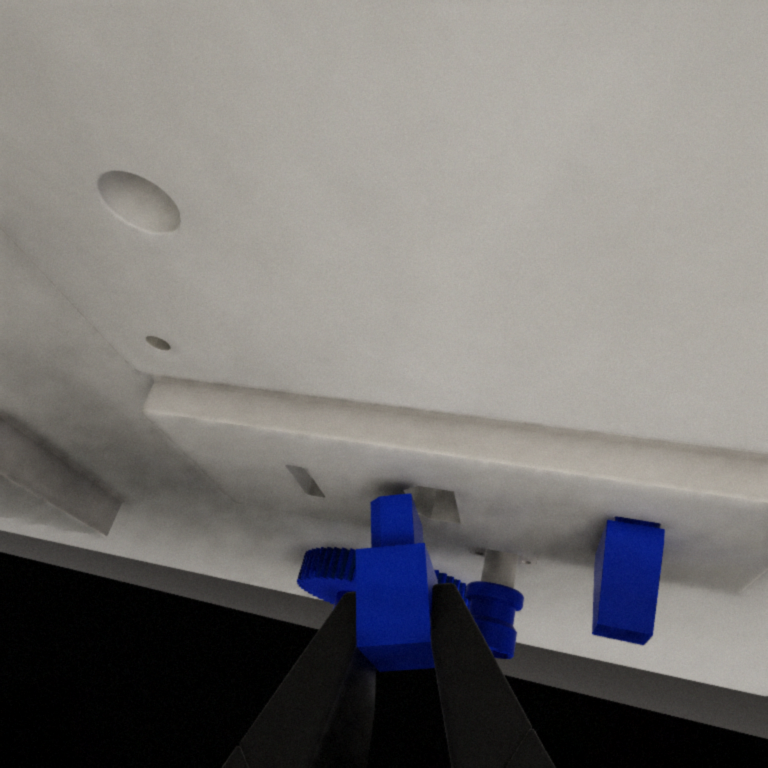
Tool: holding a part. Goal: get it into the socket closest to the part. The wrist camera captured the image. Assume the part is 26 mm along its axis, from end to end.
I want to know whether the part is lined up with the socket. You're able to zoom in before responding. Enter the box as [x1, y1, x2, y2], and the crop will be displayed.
[260, 360, 580, 680]
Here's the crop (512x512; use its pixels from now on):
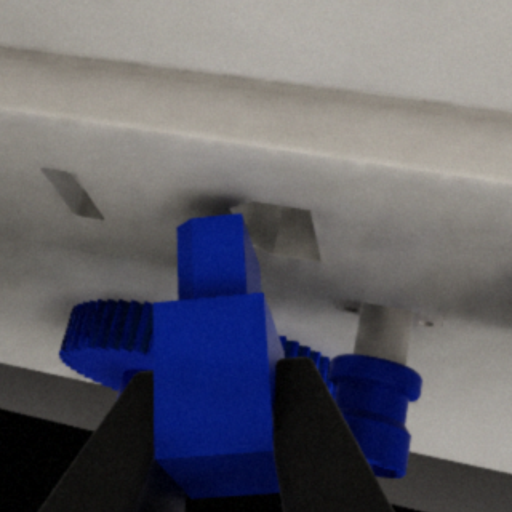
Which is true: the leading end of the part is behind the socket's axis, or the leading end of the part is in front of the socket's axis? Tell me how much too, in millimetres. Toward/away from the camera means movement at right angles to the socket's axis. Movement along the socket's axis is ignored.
4 mm in front
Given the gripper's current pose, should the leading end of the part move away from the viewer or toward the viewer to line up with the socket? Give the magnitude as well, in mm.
4 mm away
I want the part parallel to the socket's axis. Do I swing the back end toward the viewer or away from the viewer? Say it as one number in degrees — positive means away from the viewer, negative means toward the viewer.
+6
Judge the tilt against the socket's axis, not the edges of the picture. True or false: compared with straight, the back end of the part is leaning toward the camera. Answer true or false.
true
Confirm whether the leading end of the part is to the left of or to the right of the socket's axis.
left
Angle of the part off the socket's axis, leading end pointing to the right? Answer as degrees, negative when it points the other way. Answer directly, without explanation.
-15
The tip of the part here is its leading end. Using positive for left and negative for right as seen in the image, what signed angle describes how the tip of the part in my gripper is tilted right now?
15°
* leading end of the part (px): (218, 244)
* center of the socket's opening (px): (275, 232)
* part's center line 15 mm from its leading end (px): (224, 370)
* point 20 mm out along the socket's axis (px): (241, 393)
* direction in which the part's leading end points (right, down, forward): [-0.03, -0.83, 0.56]
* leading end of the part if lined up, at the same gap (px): (268, 267)
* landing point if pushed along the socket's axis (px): (227, 208)
